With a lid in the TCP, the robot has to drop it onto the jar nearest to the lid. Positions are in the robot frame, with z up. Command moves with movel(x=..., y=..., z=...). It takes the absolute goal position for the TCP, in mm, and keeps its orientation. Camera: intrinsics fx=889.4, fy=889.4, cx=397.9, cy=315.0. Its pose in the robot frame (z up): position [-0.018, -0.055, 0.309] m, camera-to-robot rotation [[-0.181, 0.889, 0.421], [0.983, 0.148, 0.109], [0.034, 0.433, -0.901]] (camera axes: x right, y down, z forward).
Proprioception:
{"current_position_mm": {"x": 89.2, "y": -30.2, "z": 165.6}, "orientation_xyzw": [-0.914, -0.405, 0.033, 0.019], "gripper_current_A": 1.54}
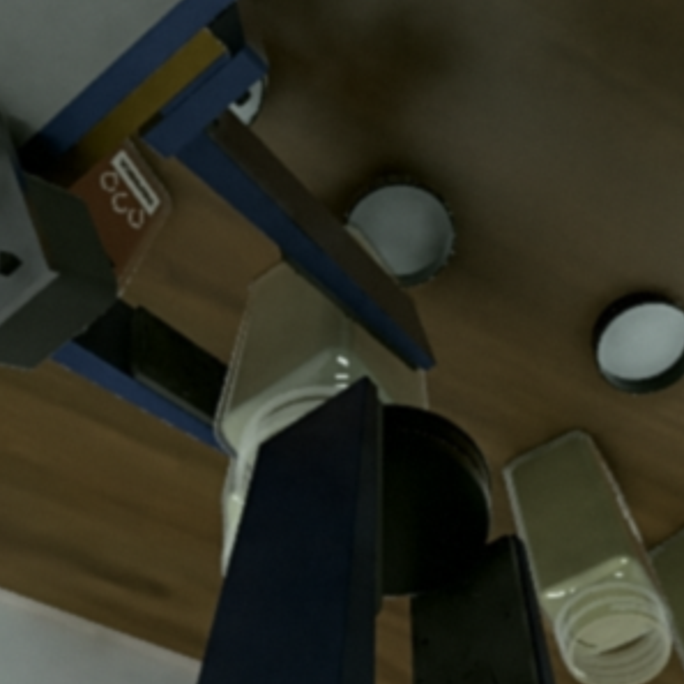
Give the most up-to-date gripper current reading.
1.54 A

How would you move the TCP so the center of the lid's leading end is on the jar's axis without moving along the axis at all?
movel(x=97.9, y=-43.3, z=165.6)

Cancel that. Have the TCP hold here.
movel(x=89.2, y=-30.2, z=165.6)
